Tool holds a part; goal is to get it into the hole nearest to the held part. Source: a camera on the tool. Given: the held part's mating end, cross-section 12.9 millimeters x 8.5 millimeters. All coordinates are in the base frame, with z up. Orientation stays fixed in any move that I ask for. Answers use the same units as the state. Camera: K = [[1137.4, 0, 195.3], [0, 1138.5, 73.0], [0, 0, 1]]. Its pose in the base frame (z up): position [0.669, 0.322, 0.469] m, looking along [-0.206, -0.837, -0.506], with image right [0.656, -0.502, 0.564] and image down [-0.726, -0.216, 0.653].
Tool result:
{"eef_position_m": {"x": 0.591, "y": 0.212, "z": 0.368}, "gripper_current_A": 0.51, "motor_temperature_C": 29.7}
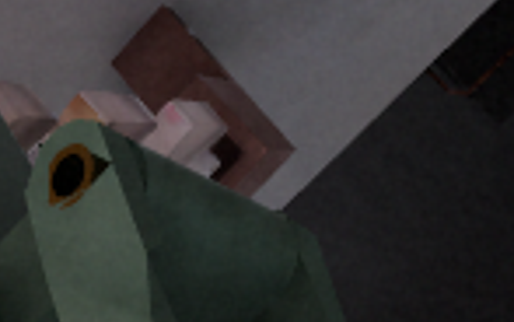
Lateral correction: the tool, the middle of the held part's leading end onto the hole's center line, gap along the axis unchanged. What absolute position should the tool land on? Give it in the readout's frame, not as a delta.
{"x": 0.595, "y": 0.212, "z": 0.368}
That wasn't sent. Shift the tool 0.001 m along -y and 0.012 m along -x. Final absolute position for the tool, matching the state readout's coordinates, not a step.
{"x": 0.579, "y": 0.211, "z": 0.368}
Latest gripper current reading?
0.51 A
